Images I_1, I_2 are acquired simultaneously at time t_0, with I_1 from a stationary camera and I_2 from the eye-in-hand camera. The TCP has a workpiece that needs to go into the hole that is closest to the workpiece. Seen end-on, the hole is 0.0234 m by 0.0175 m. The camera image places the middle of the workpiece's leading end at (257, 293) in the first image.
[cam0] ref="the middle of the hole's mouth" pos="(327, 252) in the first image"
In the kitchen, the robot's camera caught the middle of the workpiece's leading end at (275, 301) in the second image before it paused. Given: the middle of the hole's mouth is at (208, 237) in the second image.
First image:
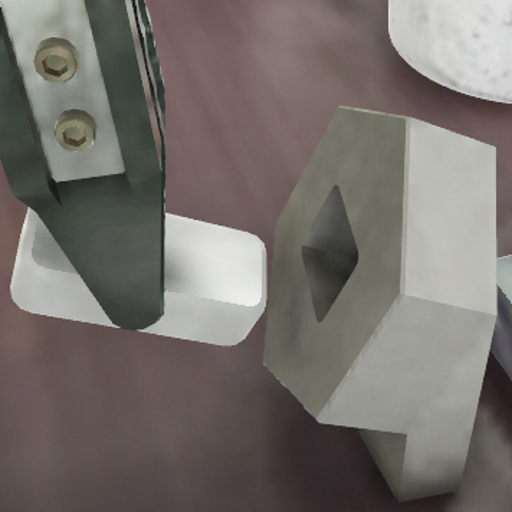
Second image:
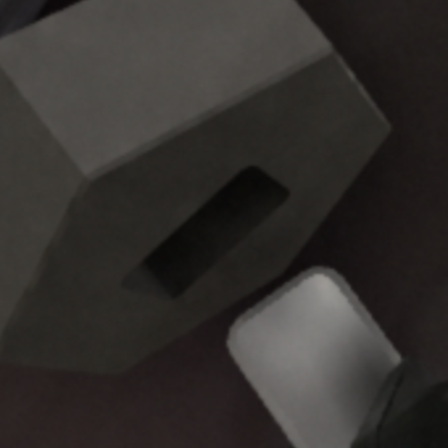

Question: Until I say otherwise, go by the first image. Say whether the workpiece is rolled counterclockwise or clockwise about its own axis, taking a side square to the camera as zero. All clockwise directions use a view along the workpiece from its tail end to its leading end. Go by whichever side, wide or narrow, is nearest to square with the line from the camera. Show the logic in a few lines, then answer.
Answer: Across its leading end, its midline runs from (256, 330) to (258, 258)
Square to the camera, that would run from (247, 335) to (266, 250)
So it's rolled about 36° counterclockwise
Answer: counterclockwise
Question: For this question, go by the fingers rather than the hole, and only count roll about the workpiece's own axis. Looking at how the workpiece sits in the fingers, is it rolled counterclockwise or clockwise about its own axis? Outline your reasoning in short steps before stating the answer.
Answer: Across its leading end, its midline runs from (256, 330) to (258, 258)
Square in the fingers, that would run from (262, 319) to (253, 269)
So it's rolled about 21° clockwise
Answer: clockwise
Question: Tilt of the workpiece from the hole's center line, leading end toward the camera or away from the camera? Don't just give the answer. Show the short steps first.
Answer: Leading end at (257, 293)
30 mm back along its center line: (93, 260)
If it were straight, that would be at (95, 260)
The difference has a component of 2.3 px away from the camera
At about 1.04 px/mm, that's 2.3 / 1.04 = 2.2 mm
Its tail end leans asin(2.2 / 30) = 4° that way, so its leading end points toward the camera
Answer: toward
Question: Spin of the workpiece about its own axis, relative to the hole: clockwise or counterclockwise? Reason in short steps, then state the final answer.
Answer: Across its leading end, its midline runs from (256, 330) to (258, 258)
Matched to the hole, that would run from (260, 323) to (254, 264)
So it's rolled about 14° clockwise
Answer: clockwise
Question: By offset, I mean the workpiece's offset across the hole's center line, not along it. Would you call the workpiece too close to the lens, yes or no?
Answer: No
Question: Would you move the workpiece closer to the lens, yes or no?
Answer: Yes
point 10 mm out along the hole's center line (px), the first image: (278, 240)
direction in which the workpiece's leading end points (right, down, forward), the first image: [0.86, 0.22, 0.47]
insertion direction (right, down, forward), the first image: [0.82, 0.22, 0.53]
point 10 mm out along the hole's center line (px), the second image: (253, 294)
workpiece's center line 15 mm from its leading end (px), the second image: (334, 385)
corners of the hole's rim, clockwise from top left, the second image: (114, 285), (250, 161), (293, 193), (171, 302)
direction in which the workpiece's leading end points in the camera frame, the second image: [-0.58, -0.81, 0.08]
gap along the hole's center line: 8.2 mm
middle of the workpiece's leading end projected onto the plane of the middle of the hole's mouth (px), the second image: (241, 259)
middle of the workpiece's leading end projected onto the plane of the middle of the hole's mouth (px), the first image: (296, 301)
